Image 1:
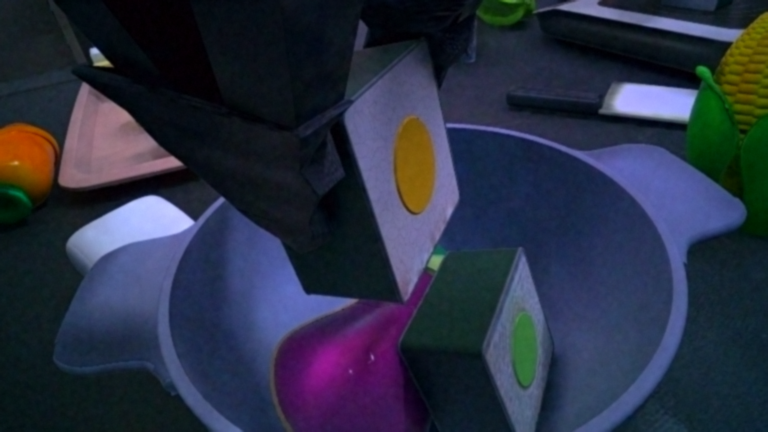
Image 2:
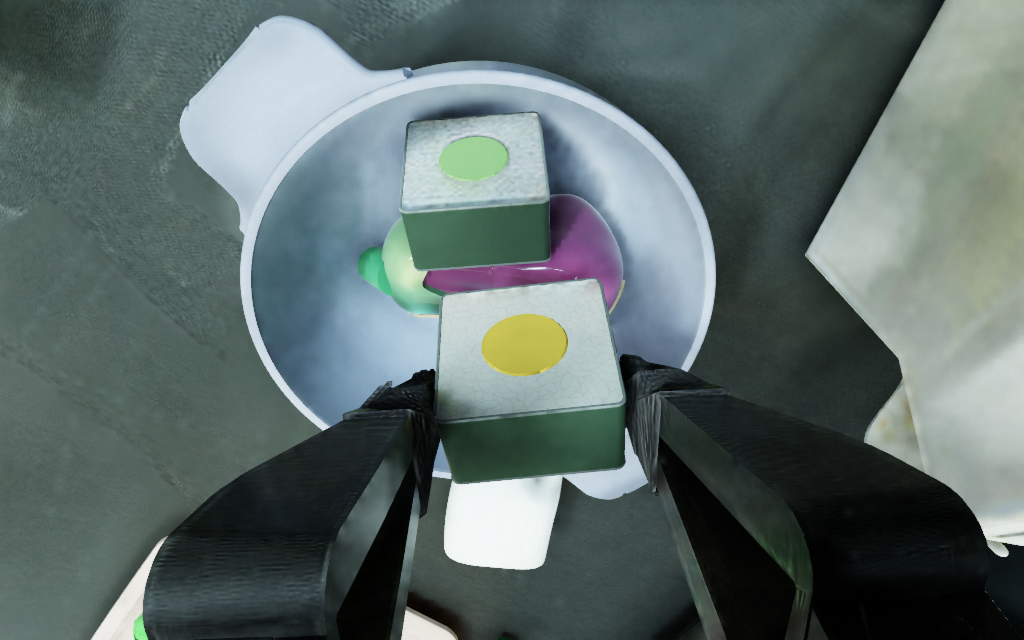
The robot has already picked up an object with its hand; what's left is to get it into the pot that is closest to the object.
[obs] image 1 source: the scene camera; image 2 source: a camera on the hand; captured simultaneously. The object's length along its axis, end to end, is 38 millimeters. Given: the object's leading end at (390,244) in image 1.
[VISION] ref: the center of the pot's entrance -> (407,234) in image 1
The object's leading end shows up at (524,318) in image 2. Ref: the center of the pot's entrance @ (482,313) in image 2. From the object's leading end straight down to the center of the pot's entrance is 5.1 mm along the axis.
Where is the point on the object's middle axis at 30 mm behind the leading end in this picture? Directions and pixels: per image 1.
(350,116)
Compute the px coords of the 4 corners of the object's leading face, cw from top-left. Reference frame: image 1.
(381,199), (461,198), (405,310), (307,299)
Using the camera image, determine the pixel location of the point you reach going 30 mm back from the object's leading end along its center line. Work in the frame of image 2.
(532,416)
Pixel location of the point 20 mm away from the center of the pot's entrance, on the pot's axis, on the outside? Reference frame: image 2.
(482,360)
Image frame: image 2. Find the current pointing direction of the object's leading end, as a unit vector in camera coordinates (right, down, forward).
[-0.04, -0.68, 0.73]
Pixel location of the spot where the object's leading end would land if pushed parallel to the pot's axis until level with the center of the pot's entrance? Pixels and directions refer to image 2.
(523,307)
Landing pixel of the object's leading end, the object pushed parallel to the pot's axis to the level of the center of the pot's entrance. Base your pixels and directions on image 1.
(393,262)
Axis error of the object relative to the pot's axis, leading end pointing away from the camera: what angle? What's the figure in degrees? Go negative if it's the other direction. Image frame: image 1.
-5
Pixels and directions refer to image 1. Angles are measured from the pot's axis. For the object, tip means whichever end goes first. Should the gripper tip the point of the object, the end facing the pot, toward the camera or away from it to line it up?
Away from it
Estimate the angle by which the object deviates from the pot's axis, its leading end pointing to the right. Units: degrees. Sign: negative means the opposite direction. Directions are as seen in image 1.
9
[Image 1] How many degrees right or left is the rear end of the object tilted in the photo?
9° left.
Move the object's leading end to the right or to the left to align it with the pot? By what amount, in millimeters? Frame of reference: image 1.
Right, 4.1 mm
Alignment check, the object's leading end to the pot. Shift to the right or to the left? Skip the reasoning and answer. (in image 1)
Right
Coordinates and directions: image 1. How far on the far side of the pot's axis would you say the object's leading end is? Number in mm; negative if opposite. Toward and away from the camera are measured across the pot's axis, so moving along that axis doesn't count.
-9.4
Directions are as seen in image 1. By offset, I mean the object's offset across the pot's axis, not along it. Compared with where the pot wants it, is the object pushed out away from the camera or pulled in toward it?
Pulled in
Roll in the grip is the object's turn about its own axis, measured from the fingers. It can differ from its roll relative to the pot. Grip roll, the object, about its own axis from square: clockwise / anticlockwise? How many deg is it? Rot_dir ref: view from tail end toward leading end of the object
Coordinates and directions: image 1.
Anticlockwise, 5°
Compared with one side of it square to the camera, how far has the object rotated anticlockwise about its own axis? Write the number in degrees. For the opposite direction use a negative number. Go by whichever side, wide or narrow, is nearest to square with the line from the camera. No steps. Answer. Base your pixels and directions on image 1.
-33
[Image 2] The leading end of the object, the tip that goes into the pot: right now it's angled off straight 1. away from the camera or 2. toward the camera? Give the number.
2
